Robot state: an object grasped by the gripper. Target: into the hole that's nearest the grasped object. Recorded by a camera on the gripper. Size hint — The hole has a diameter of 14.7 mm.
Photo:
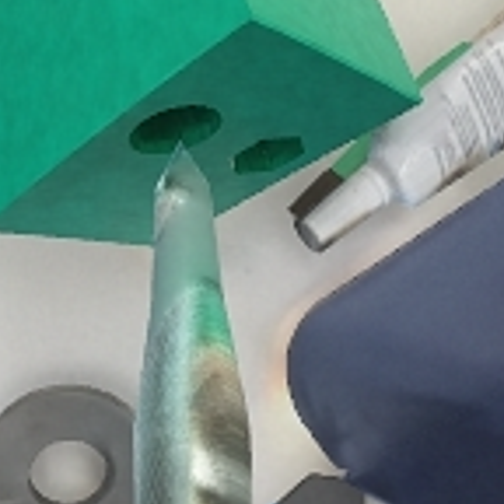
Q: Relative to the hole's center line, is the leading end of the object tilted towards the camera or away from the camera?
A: away
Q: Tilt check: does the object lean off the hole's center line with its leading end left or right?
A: right
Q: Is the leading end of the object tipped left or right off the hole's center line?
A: right
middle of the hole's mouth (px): (175, 130)
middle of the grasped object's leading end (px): (180, 141)
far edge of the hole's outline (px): (181, 150)
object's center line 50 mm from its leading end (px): (193, 466)
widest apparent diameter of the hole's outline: 96 px
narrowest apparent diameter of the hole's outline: 43 px
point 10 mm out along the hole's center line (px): (192, 187)
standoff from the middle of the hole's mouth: 2.9 mm
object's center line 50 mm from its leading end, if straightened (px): (271, 464)
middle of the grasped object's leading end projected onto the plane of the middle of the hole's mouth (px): (175, 124)
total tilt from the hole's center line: 15°
